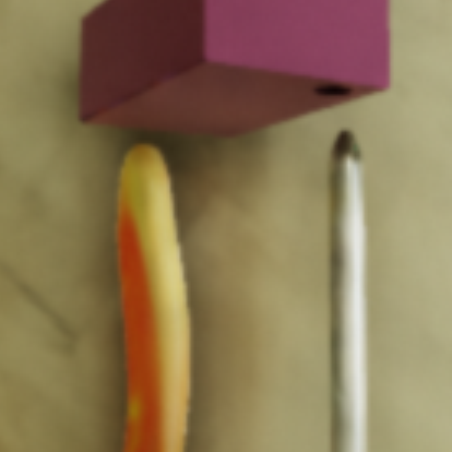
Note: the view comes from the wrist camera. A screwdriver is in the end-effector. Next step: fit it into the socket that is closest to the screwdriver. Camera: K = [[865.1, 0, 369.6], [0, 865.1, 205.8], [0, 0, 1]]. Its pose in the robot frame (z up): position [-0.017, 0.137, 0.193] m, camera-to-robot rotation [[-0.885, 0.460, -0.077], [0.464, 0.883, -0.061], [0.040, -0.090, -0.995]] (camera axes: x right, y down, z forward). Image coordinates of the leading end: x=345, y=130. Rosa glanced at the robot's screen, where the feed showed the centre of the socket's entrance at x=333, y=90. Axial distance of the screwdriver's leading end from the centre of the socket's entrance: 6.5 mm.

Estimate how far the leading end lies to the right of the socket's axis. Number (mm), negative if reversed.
2
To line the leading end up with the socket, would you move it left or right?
left
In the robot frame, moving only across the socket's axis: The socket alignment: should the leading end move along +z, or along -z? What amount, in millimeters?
Hard to tell from this view: somewhere between 5 mm -z and 6 mm +z. I'd look again from closer, or from another side.
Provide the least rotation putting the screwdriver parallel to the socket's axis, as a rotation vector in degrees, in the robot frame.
[0, 0, 0]
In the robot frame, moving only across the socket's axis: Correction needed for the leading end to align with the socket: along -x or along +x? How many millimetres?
+x, 2 mm
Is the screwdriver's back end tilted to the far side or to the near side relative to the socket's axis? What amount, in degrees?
0 deg
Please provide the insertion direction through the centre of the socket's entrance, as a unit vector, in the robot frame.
[-0.45, -0.89, 0.00]
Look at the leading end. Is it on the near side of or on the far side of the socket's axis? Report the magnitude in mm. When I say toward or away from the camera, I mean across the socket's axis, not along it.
Hard to tell from this view: somewhere between 6 mm to the near side and 5 mm to the far side. A closer look or another angle would help.
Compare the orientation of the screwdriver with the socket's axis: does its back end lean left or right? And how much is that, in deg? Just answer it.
0 deg
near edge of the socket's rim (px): x=332, y=86
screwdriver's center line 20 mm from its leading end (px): x=346, y=246
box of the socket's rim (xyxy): [312, 86, 353, 95]
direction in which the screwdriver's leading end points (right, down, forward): [-0.01, -1.00, 0.09]
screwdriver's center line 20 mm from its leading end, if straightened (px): x=346, y=246
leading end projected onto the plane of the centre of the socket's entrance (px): x=345, y=93
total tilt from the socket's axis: 0 deg
